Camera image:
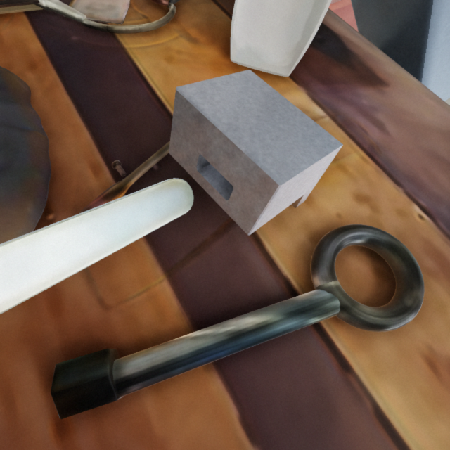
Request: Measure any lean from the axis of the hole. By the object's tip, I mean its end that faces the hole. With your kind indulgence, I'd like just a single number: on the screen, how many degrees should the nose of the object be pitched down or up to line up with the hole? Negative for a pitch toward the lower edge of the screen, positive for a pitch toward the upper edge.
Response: +2°

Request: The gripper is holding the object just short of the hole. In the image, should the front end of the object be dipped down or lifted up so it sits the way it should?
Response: up

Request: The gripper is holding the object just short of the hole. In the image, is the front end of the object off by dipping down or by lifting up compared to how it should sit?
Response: down

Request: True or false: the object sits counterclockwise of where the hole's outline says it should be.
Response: False.

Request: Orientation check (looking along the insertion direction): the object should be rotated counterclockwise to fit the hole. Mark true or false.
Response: True
